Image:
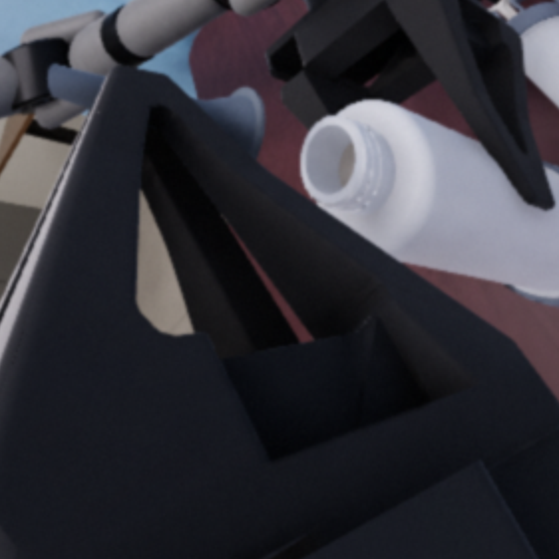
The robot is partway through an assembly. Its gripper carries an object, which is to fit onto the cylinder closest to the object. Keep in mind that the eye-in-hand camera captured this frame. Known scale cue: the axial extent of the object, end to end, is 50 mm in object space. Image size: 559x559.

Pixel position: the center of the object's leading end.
(239, 131)
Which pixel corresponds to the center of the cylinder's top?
(328, 158)
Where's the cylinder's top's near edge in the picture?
(363, 169)
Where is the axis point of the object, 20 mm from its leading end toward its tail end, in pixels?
(169, 112)
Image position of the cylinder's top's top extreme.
(337, 114)
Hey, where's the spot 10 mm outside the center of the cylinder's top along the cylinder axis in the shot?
(303, 150)
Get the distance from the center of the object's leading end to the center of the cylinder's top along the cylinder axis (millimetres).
32.1
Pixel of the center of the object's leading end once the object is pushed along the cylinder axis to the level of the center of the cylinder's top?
(328, 160)
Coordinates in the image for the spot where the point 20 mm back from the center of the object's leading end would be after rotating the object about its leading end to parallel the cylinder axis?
(172, 110)
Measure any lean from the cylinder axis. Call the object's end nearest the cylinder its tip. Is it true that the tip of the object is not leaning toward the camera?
No
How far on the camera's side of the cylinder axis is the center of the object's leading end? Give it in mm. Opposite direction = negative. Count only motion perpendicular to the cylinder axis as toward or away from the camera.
-0.2
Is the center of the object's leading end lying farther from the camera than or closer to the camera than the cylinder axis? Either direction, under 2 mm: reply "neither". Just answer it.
neither
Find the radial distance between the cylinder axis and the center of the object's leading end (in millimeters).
0.6
